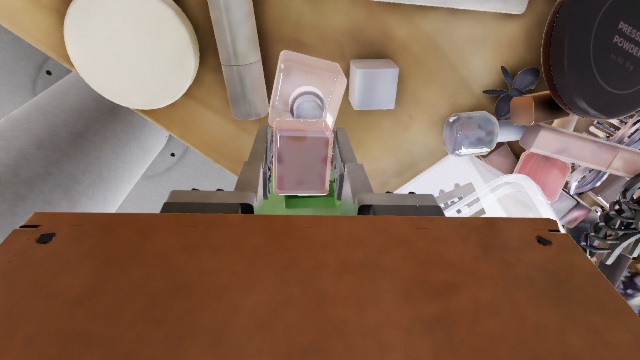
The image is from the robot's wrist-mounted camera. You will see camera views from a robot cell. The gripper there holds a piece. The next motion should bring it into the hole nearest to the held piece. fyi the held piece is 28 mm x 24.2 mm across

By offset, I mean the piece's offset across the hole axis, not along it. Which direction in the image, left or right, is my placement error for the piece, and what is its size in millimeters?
Left, 6.0 mm

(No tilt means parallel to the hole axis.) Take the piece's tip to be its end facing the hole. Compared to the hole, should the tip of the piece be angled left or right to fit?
Right.

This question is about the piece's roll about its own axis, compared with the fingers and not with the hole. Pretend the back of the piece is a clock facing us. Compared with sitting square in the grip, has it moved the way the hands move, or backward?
It has moved backward, 3°.

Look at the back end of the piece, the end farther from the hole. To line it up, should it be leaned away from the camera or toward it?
Toward it

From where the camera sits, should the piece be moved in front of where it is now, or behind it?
behind

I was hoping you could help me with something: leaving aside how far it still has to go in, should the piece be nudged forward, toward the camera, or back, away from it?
back
